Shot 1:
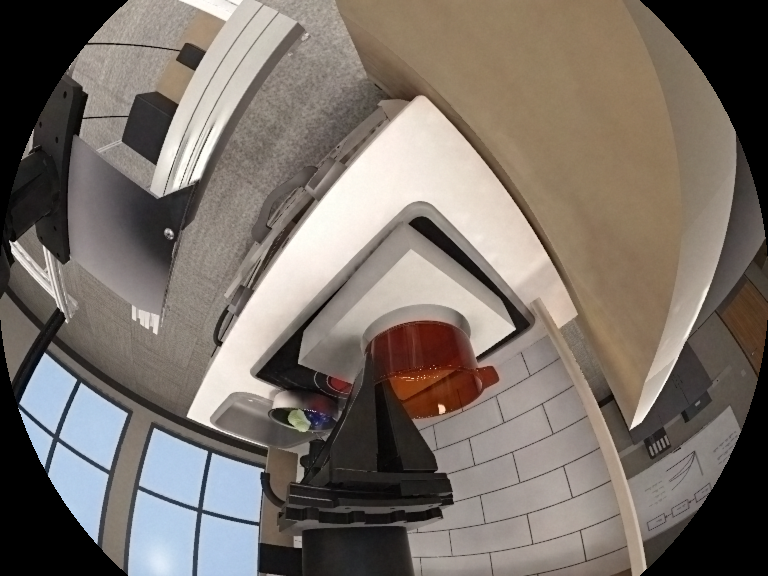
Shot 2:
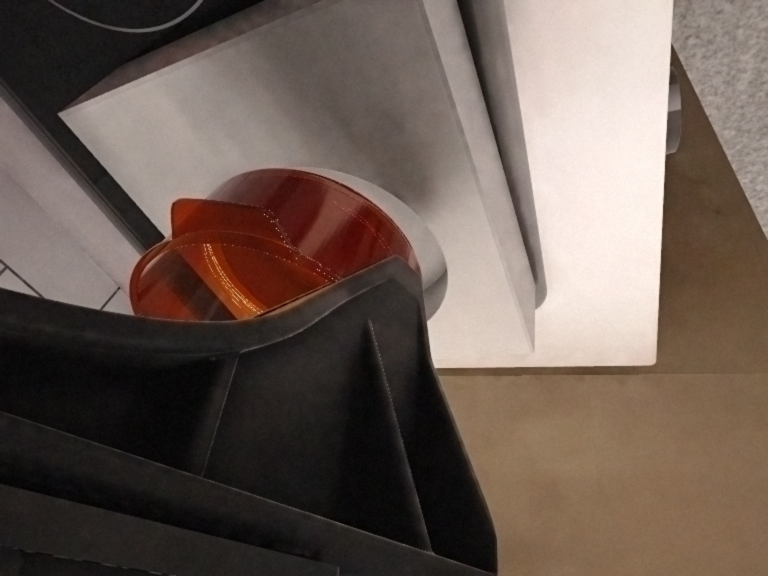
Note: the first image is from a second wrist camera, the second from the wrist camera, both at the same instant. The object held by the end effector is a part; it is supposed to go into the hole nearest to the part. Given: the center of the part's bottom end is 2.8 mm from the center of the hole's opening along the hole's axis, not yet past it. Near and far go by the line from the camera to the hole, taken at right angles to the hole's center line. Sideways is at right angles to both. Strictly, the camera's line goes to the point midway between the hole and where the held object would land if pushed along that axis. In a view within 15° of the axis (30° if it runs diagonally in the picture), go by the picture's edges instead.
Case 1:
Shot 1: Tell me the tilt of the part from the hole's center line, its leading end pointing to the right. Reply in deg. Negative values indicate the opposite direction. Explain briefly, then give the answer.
Leading end at [417, 352]
30 mm back along its center line: [422, 388]
If it were straight, that would be at [423, 387]
The difference has a component of 1.4 px to the left
At about 1.46 px/mm, that's 1.4 / 1.46 = 1.0 mm
Its rear end leans asin(1.0 / 30) = 2° that way, so its leading end points to the right
Answer: 2
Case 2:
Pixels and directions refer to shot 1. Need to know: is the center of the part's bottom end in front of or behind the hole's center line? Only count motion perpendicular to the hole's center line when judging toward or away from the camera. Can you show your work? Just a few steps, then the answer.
Shot 1: leading end at [417, 352], hole at [416, 344]
Shot 2: leading end at [311, 266], hole at [330, 267]
Let g be the gap along the axis, d the offset away from shot 1's camera, and s the offset to the right in shot 1
s ≈ -0.5 mm
In shot 1 it looks 6.1 mm out along the axis: 0.8 g + 0.6 d = 6.1
In shot 2 it looks -6.6 mm across the axis (right is positive): -1.0 d + 0.05 s = -6.6
Solving: g = 2.7 mm, d = 6.6 mm
Answer: behind
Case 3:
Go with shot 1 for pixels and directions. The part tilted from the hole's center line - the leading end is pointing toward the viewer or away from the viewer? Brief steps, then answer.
If it were straight, the part would be seen about 55° from end-on
It's seen about 57° from end-on
Its rear end leans 57 - 55 = 2° away from the viewer, so its leading end points toward the viewer
Answer: toward
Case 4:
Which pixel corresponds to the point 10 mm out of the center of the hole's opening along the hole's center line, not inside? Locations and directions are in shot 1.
[418, 355]
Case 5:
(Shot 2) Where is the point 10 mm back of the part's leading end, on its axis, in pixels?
[300, 285]
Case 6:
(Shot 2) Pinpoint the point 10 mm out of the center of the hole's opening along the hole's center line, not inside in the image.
[322, 288]
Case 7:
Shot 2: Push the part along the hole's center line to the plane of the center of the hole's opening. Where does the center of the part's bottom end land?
[313, 260]
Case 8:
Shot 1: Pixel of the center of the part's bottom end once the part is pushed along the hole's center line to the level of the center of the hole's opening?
[416, 349]
